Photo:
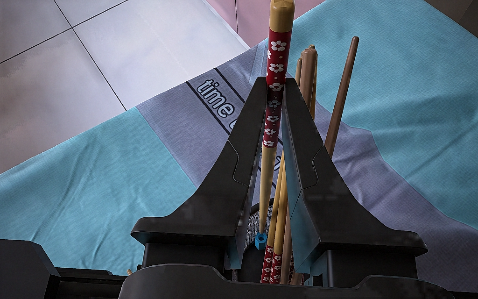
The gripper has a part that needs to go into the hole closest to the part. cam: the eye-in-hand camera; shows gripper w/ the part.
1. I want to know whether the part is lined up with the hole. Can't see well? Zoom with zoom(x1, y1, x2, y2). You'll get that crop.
zoom(210, 180, 310, 280)
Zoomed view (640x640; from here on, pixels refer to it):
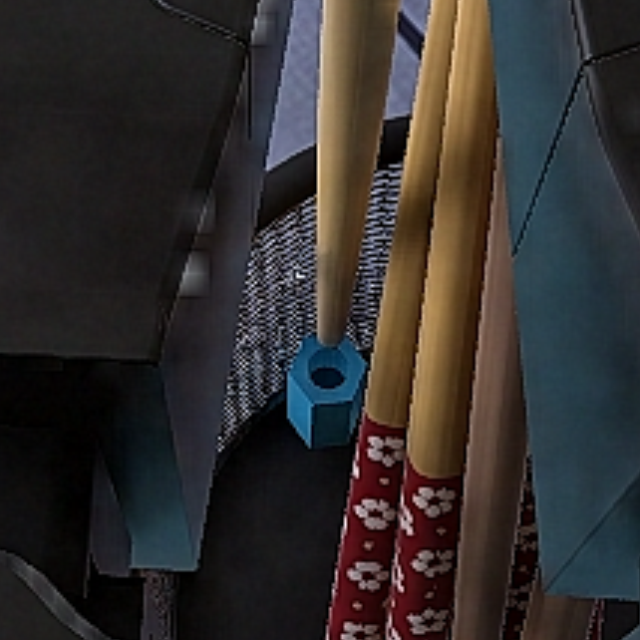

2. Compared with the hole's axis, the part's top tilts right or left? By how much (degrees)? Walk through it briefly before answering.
Bottom at [330, 335]
50 mm back along its center line: [342, 208]
If it were straight, that would be at [337, 238]
The difference has a component of 5.5 px right
At about 8.61 px/mm, that's 5.5 / 8.61 = 0.6 mm
Its top leans asin(0.6 / 50) = 1° that way, so its bottom points left
=> 1° right

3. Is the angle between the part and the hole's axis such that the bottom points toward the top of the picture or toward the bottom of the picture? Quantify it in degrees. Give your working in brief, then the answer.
Bottom at [330, 335]
50 mm back along its center line: [342, 208]
If it were straight, that would be at [337, 238]
The difference has a component of 30.0 px toward the top of the picture
At about 8.42 px/mm, that's 30.0 / 8.42 = 3.6 mm
Its top leans asin(3.6 / 50) = 4° that way, so its bottom points toward the bottom of the picture
=> 4° down
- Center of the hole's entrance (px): [328, 368]
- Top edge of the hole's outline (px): [327, 347]
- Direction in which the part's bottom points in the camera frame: [0.03, 0.49, 0.87]
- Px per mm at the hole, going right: 7.1

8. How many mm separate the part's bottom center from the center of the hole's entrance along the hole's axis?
Can't tell exactly when looking along the axis: about 11 to 47 mm. A look from the side would settle it.
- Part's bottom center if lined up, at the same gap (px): [330, 339]
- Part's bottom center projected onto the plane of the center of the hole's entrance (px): [328, 364]
